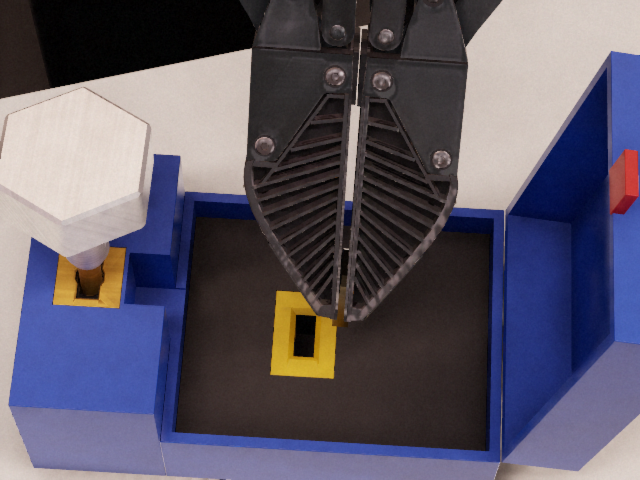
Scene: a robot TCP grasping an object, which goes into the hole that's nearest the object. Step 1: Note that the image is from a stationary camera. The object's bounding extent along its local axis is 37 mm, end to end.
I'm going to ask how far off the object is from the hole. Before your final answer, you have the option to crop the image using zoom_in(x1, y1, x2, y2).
zoom_in(260, 210, 440, 390)
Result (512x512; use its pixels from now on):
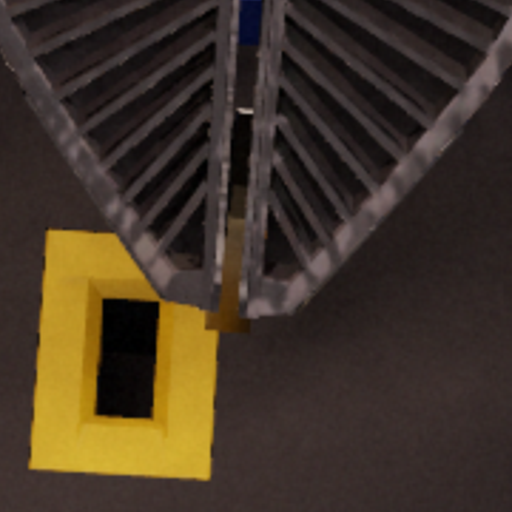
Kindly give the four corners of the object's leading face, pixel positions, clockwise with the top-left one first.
(214,218), (259,222), (250,334), (204,330)
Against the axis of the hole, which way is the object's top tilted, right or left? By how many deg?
0°
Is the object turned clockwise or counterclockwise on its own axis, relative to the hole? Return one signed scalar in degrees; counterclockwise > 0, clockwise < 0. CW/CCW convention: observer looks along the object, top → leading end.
-1
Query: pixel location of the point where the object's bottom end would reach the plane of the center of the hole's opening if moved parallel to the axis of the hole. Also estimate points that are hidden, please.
(227,347)
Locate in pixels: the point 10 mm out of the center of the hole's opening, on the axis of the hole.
(128,313)
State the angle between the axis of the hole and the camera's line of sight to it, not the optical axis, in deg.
22°
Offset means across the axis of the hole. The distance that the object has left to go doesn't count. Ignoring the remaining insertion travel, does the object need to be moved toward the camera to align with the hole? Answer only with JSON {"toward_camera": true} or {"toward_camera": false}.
{"toward_camera": true}
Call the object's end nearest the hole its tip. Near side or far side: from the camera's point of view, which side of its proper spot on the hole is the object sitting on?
Far side
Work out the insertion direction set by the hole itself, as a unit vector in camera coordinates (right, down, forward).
[-0.02, 0.43, 0.90]
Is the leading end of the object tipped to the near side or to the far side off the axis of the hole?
far side
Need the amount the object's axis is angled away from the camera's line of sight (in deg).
18°
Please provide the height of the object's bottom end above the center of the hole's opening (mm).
18 mm
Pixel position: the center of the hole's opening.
(127,352)
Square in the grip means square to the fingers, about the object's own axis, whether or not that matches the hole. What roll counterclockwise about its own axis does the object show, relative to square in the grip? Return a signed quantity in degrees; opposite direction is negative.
-1
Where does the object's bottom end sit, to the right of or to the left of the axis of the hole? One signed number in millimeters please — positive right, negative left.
10
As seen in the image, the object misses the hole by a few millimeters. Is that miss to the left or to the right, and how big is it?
To the right, 10 mm
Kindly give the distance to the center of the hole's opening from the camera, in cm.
51.5 cm
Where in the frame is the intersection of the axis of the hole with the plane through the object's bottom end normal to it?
(129,281)
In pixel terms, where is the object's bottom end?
(232,275)
